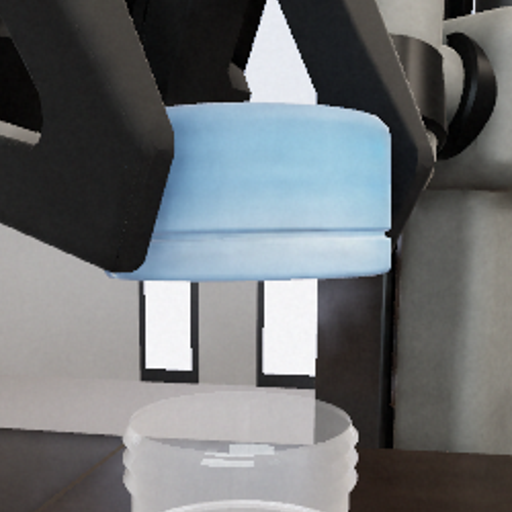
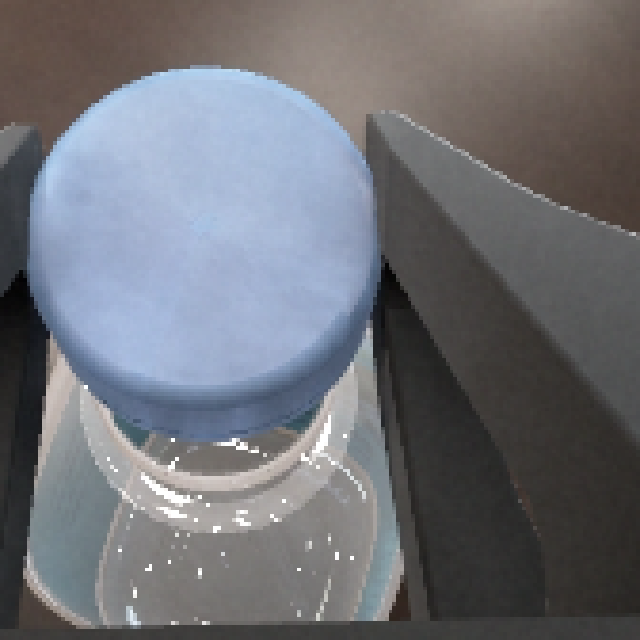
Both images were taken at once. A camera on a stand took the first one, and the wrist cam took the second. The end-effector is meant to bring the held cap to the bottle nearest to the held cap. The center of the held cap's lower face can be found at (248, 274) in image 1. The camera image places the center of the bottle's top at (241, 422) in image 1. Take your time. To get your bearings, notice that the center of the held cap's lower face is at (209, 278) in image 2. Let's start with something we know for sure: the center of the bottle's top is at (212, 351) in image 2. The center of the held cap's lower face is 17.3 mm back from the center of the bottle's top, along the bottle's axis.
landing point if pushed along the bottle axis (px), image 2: (215, 332)
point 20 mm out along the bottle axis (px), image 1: (241, 248)
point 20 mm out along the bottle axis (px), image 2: (204, 289)
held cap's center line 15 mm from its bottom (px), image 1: (245, 132)
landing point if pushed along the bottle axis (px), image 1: (247, 427)

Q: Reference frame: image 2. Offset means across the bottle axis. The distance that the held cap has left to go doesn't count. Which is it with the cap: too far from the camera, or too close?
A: Too far from the camera, 1.9 mm.

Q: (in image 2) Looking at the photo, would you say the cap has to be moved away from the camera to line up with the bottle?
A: No
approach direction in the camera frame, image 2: [0.05, 0.43, 0.90]
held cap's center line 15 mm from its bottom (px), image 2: (202, 228)

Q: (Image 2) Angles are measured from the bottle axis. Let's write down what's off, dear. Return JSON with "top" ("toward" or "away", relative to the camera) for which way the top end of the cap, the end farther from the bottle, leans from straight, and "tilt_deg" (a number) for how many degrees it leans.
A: {"top": "toward", "tilt_deg": 3}
